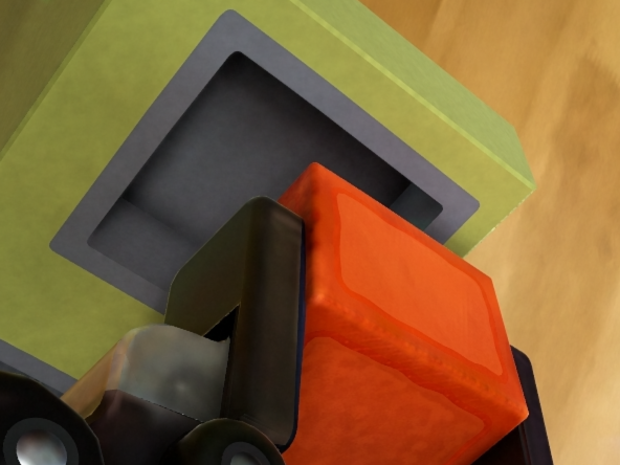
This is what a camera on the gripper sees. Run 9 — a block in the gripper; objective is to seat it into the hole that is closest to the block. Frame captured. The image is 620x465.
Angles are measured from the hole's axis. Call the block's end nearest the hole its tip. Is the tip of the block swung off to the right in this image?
No.

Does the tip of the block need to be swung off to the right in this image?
Yes.

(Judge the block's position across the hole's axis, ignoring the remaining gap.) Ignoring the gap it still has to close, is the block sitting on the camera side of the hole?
No

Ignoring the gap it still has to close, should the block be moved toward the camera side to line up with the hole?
Yes

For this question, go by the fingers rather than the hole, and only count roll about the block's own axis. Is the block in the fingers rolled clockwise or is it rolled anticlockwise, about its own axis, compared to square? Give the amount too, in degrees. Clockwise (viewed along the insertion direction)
1.5 deg anticlockwise

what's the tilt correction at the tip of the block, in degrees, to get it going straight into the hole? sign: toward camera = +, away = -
-6.1°

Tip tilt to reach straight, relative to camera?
6.1° away from the camera.

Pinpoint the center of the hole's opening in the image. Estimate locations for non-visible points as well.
(266, 224)

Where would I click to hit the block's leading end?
(331, 296)

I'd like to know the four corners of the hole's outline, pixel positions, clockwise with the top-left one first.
(234, 47), (450, 206), (291, 365), (82, 242)

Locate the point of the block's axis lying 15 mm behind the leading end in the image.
(337, 366)

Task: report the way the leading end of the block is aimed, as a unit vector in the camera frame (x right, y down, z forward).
[-0.11, -0.63, 0.77]

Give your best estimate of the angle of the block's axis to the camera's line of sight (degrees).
42.6

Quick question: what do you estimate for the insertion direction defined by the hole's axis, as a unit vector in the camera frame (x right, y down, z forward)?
[-0.05, -0.54, 0.84]

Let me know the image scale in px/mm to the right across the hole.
6.3

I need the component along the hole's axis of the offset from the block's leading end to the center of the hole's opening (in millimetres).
8

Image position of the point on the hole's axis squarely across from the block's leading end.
(262, 250)

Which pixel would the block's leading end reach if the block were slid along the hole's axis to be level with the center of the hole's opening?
(332, 269)
